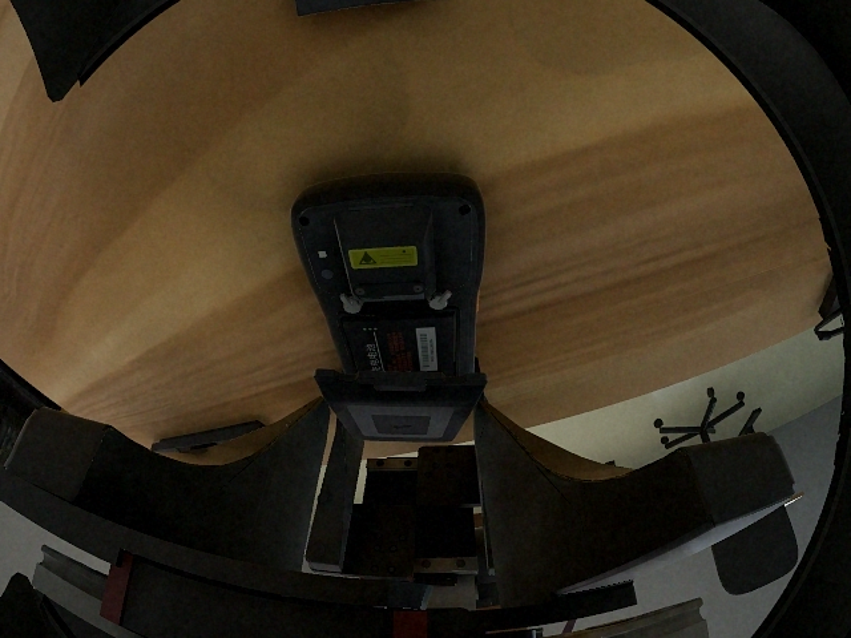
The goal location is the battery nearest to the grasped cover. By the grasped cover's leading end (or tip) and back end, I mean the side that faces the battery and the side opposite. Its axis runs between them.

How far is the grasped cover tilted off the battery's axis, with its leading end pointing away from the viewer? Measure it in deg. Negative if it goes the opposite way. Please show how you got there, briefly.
If it were straight, the grasped cover would be seen about 61° from end-on
It's seen about 75° from end-on
Its back end leans 75 - 61 = 14° away from the viewer, so its leading end points toward the viewer
So: -14
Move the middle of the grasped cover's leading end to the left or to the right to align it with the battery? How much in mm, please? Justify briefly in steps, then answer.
Leading end at [402, 406], battery at [405, 369]
Gap along the axis ≈ 27.1 mm
Pushed straight on, it lands at [404, 357]
Its miss has a component of 1.2 px to the left
Scale that way ≈ 2.03 px/mm
Offset = 1.2 / 2.03 = 0.6 mm
So: right, 0.6 mm
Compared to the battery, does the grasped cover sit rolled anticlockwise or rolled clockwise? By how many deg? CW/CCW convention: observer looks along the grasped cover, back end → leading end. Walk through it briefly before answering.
Across its leading end, its midline runs from [335, 404] to [469, 407]
Matched to the battery, that would run from [336, 406] to [470, 405]
So it's rolled about 6° clockwise
So: clockwise, 6°
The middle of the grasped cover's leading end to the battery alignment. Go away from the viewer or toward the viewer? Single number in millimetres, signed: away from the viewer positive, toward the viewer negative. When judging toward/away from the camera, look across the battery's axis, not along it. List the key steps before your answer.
Leading end at [402, 406], battery at [405, 369]
Gap along the axis ≈ 27.1 mm
Pushed straight on, it lands at [404, 357]
Its miss has a component of 11.5 px toward the viewer
Scale that way ≈ 1.18 px/mm
Offset = 11.5 / 1.18 = 9.7 mm
So: 9.7
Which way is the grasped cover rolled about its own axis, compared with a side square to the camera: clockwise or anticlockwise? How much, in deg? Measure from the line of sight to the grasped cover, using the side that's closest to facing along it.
anticlockwise, 1°
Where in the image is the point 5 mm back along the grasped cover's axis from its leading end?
[401, 417]
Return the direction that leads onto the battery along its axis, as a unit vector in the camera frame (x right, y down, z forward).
[0.00, -0.74, 0.68]
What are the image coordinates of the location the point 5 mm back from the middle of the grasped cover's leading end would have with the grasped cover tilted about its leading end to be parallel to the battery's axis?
[401, 416]
